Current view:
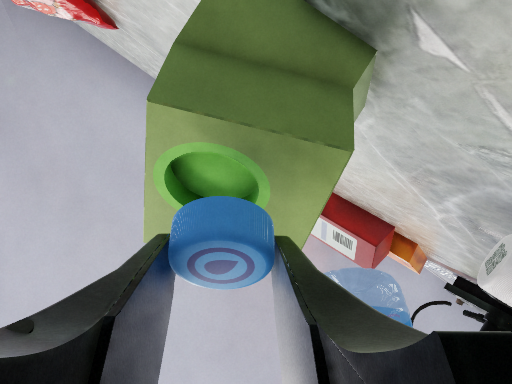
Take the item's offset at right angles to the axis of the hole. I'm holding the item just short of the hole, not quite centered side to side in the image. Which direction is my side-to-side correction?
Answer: Leftward.
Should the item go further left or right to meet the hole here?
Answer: left
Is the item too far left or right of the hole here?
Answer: right
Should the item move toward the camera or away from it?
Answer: away
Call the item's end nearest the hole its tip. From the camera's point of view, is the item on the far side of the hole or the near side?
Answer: The near side
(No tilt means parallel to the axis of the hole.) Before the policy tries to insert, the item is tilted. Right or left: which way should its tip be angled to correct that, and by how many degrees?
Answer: Right, 7 degrees
